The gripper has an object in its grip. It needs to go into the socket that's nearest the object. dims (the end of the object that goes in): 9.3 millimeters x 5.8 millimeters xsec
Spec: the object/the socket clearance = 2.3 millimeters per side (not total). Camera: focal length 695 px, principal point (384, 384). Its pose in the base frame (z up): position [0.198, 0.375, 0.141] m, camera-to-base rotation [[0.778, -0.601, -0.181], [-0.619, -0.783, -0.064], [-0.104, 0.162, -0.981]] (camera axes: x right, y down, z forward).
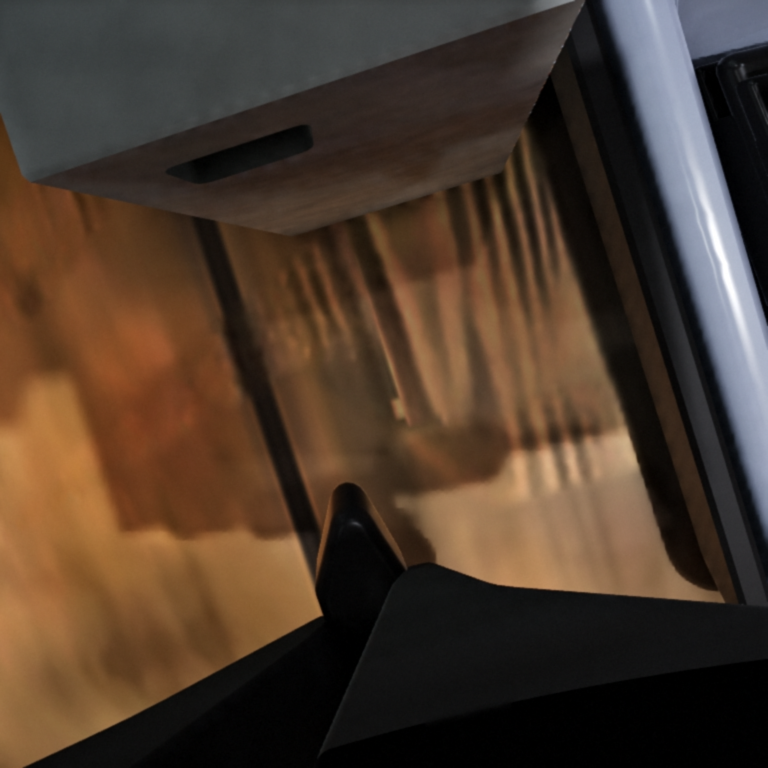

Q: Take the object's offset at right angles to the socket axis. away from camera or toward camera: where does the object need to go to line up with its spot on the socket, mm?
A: away from camera, 4 mm

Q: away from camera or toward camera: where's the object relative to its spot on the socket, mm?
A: toward camera, 4 mm

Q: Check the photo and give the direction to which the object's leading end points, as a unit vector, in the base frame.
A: [0.46, 0.88, 0.11]

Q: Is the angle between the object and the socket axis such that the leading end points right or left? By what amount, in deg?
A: right, 3°

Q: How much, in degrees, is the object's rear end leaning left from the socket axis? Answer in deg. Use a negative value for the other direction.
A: +3

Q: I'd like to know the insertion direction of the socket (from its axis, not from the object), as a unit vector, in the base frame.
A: [0.38, 0.92, 0.00]

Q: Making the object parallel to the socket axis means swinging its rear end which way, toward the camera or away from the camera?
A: toward

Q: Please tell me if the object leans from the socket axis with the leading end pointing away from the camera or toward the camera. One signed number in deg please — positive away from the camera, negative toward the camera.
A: -8

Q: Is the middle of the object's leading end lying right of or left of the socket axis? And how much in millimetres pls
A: left, 1 mm
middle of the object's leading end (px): (343, 491)
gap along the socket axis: 32 mm
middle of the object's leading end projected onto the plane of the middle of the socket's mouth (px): (240, 147)
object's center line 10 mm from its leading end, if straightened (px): (373, 589)
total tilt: 8°
